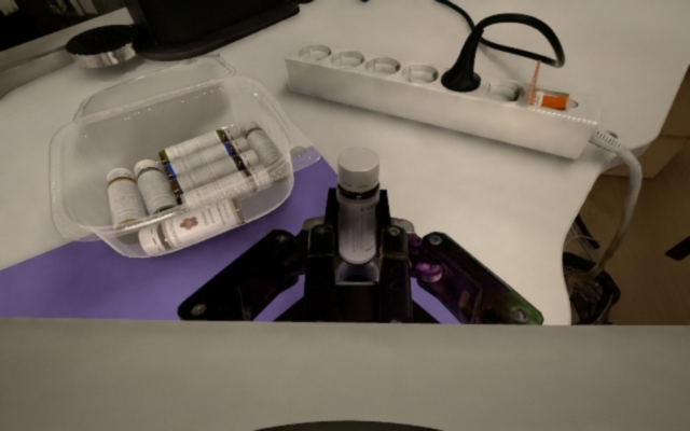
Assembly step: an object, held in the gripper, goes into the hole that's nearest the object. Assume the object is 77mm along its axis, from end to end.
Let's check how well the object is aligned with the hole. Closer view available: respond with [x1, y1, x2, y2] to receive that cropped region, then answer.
[250, 140, 480, 370]
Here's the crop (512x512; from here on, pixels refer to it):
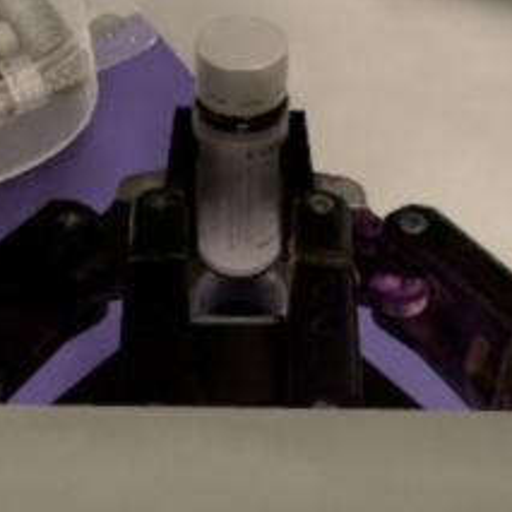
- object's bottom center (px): (239, 252)
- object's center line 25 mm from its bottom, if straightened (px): (238, 202)
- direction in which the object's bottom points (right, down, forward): [0.02, 0.70, 0.72]
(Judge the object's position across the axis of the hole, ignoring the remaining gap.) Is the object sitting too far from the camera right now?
Yes
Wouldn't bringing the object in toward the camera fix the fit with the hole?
Yes
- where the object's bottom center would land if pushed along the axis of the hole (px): (239, 274)
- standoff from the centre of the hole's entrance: 1.3 cm
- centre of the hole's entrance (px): (239, 301)
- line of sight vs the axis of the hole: 29°
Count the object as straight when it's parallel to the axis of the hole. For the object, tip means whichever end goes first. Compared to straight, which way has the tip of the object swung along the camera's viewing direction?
Toward the camera
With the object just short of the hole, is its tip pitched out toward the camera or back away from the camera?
Out toward the camera
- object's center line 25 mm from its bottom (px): (239, 195)
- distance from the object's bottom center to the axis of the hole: 0.9 cm
